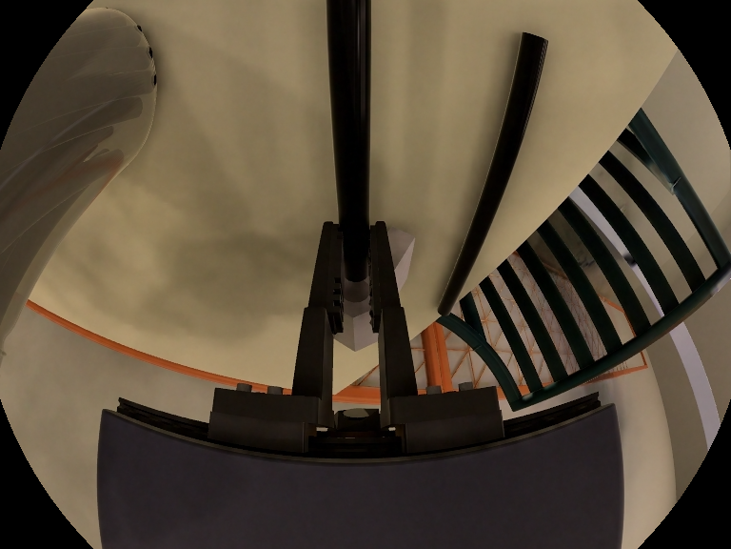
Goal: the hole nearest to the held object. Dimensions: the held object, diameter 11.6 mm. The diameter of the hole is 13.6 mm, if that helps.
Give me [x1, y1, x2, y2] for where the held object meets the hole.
[280, 180, 440, 340]
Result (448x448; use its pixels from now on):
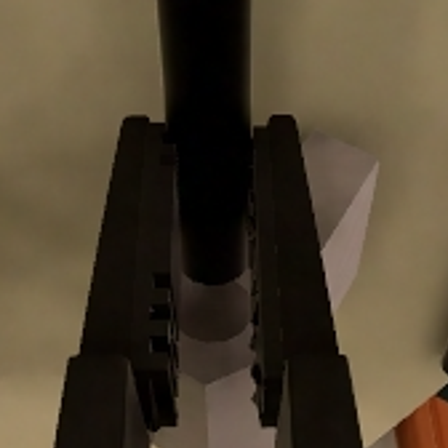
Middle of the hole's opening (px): (212, 308)
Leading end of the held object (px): (213, 257)
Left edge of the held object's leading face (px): (177, 258)
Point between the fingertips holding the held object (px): (209, 159)
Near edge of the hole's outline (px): (213, 343)
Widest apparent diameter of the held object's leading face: 73 px
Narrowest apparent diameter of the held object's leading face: 54 px
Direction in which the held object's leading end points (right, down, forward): [0.00, 0.65, 0.76]
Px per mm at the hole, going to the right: 6.1
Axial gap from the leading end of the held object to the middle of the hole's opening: 7.9 mm
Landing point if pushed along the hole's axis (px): (214, 287)
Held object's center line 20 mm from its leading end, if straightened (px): (211, 165)
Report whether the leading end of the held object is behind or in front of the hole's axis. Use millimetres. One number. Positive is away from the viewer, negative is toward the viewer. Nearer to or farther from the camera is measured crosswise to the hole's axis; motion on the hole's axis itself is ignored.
4.1
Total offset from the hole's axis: 4.2 mm
